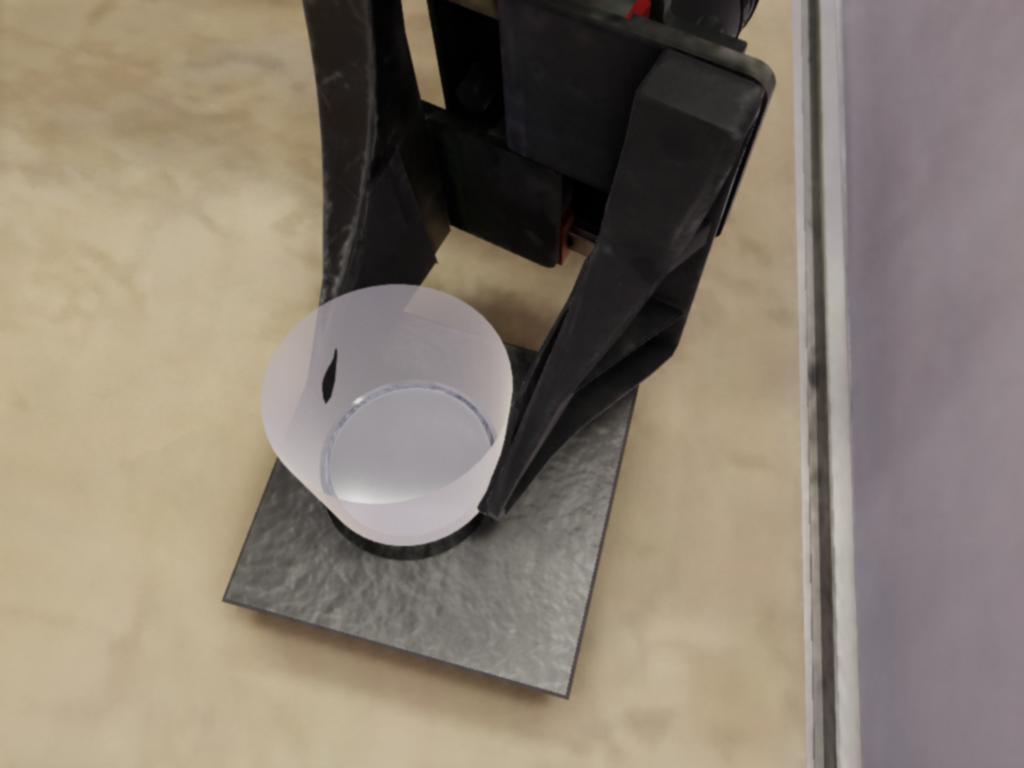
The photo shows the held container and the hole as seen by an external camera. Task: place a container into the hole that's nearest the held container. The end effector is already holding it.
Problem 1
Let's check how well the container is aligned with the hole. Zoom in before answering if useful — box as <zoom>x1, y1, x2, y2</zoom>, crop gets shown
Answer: <zoom>230, 320, 600, 690</zoom>
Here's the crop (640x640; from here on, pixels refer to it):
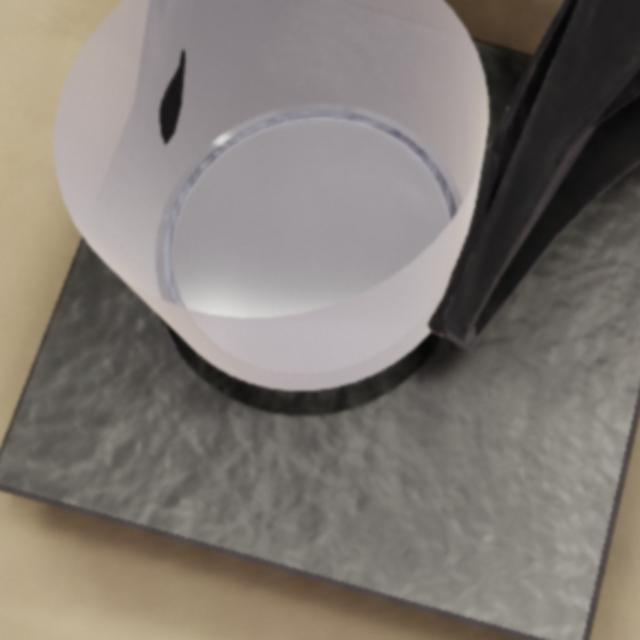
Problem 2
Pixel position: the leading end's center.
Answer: (312, 242)
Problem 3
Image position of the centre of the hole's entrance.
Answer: (309, 255)
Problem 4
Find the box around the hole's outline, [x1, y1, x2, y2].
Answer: [150, 108, 464, 415]
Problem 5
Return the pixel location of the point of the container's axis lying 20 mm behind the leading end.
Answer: (297, 191)
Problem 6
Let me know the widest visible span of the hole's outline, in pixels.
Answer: 316
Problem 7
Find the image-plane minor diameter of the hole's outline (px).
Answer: 306
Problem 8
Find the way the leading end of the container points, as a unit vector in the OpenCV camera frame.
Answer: [0.00, 0.49, 0.87]
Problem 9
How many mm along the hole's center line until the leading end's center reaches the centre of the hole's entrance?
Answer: Hard to tell from nearly end-on: probably 2 to 27 mm. A look from the side would settle it.
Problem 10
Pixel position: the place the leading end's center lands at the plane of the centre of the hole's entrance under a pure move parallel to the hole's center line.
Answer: (313, 253)
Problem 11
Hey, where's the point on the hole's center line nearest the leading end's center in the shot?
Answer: (309, 244)
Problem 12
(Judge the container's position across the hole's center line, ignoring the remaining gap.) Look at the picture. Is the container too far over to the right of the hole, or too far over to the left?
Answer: right
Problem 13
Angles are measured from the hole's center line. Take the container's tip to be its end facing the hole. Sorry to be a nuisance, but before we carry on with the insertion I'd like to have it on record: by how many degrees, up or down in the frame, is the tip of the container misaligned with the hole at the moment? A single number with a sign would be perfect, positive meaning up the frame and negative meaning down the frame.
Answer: -12°
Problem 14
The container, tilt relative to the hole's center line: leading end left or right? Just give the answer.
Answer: Right
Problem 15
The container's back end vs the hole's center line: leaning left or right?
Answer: Left
